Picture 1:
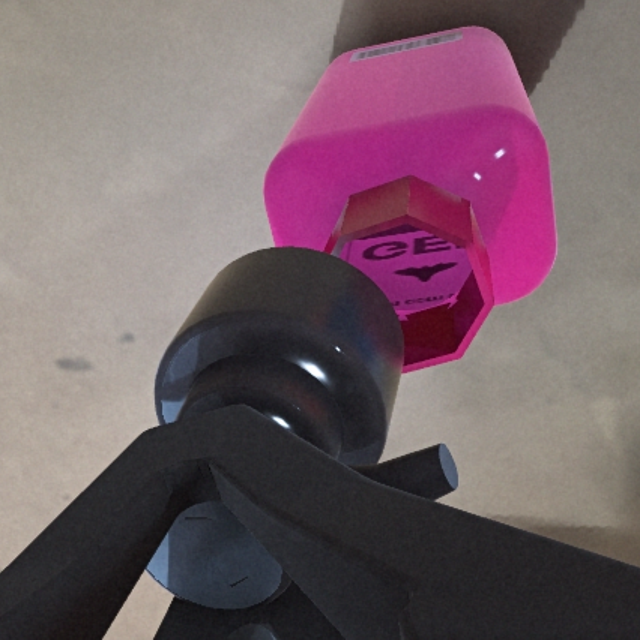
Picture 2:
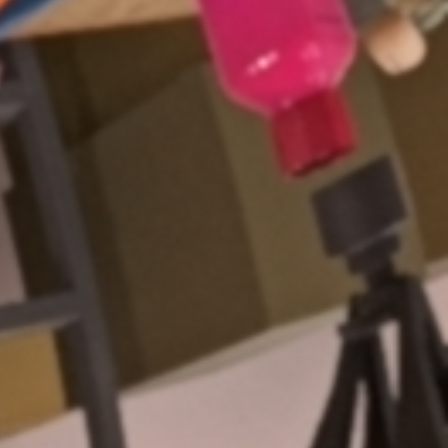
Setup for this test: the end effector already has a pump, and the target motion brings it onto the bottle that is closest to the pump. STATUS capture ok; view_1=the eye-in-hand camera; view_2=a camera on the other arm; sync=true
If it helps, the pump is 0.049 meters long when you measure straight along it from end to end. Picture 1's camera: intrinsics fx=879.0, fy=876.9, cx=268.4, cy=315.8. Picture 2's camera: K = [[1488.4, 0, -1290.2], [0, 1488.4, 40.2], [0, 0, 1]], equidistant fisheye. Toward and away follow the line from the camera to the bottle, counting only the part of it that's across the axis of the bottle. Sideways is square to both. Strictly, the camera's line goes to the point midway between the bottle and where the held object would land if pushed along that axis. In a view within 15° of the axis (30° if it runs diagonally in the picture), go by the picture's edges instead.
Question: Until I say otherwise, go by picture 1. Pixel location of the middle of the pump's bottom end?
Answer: (298, 342)
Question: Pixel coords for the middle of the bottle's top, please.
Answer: (402, 299)
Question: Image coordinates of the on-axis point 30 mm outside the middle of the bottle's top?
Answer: (393, 398)
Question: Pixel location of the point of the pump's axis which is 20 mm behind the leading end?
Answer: (268, 412)
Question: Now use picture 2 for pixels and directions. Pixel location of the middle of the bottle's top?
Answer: (320, 162)
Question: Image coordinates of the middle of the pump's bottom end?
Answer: (350, 175)
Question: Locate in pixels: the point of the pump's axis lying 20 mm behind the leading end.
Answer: (368, 234)
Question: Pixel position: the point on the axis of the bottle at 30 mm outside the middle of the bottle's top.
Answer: (344, 254)
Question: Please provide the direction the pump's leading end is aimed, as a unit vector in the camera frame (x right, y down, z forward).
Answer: [-0.09, -0.90, 0.42]
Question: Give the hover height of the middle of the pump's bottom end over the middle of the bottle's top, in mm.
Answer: 5.6
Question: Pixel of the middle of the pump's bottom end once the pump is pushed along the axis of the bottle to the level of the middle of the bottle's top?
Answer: (345, 158)
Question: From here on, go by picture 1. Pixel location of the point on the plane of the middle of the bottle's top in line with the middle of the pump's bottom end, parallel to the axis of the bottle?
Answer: (302, 326)
